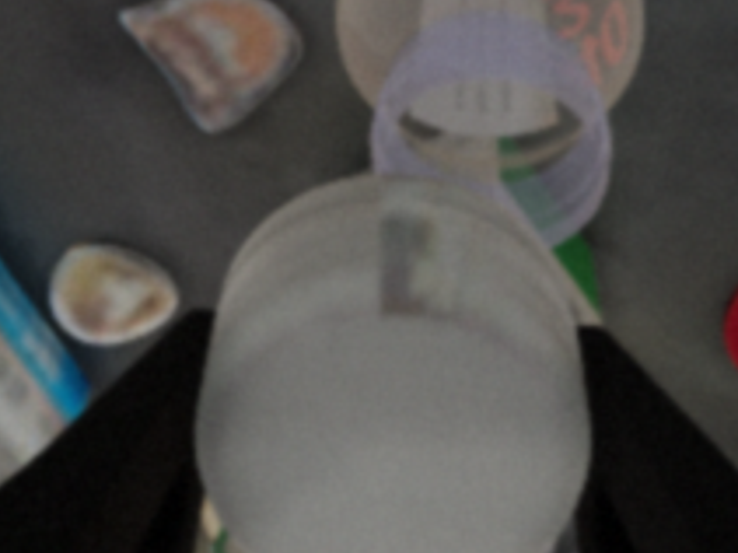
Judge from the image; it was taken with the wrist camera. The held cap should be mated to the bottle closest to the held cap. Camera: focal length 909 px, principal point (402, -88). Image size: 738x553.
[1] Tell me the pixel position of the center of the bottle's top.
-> (489, 172)
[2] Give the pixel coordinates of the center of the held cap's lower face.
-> (395, 325)
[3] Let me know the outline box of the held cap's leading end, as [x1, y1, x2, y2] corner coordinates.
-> [221, 167, 569, 469]
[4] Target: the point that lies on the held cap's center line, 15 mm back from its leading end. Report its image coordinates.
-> (392, 423)
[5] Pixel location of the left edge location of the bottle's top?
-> (371, 164)
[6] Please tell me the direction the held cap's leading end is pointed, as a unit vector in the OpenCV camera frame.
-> [0.01, -0.23, 0.97]
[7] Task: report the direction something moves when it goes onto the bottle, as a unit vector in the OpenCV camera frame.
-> [0.08, -0.40, 0.91]
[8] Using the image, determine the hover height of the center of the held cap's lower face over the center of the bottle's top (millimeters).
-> 29 mm
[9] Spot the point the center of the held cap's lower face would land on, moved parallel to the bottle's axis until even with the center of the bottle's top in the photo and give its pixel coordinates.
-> (411, 168)
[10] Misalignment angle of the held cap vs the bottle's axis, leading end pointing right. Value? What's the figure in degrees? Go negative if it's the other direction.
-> -3.9
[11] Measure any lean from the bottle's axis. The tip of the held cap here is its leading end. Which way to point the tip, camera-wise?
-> Toward the camera.
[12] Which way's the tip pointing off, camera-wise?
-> Away from the camera.
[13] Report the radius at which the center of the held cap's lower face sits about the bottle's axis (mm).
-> 12 mm
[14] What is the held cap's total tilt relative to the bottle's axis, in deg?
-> 11.1°
